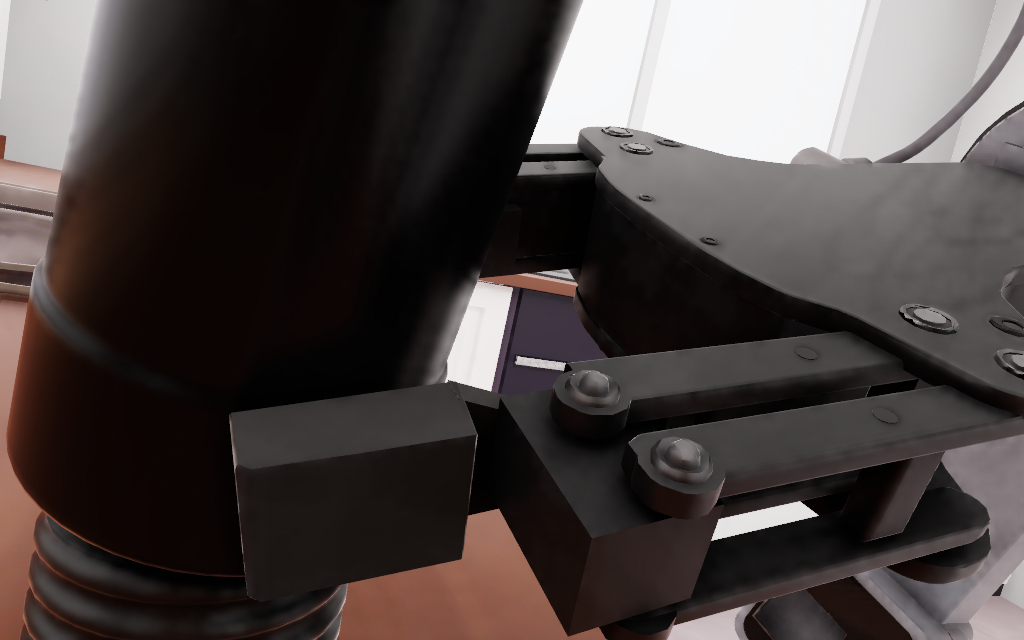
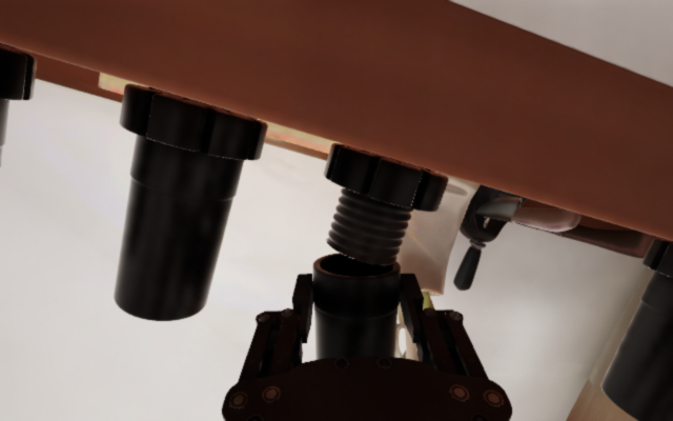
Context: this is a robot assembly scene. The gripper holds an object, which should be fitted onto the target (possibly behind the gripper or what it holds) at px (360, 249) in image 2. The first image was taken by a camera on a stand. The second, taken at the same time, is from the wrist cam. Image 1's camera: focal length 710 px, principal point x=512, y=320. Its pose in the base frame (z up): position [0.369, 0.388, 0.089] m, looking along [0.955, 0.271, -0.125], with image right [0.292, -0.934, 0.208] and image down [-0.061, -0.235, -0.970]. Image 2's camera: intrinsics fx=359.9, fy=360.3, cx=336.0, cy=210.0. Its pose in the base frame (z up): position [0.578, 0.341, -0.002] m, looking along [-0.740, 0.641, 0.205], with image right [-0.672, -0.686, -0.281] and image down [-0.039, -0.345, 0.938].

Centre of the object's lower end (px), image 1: x=225, y=443
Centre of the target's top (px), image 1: x=214, y=502
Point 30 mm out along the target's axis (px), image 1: x=254, y=259
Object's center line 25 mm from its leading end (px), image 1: x=280, y=255
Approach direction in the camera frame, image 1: [-0.21, 0.97, 0.13]
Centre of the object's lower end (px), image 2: x=356, y=263
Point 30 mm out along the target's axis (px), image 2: x=343, y=303
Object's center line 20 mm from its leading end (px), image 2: x=355, y=301
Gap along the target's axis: 7.6 mm
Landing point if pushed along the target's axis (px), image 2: x=360, y=249
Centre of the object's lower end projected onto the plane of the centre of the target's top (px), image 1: x=215, y=502
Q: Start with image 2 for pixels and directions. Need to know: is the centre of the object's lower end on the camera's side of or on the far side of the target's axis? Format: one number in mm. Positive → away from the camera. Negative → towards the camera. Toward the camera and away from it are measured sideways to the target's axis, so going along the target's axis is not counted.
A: -0.1
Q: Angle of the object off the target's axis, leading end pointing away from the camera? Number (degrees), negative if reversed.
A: 0
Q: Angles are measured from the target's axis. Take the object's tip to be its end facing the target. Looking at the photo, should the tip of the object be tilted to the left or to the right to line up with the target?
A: To the right.
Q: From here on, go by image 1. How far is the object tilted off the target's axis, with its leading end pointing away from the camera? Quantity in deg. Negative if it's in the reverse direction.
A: 15
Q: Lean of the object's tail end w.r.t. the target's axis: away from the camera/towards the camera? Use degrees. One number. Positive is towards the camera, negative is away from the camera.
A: 15
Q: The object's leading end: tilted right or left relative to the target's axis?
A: Left
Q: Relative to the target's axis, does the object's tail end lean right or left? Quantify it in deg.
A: 5 deg right
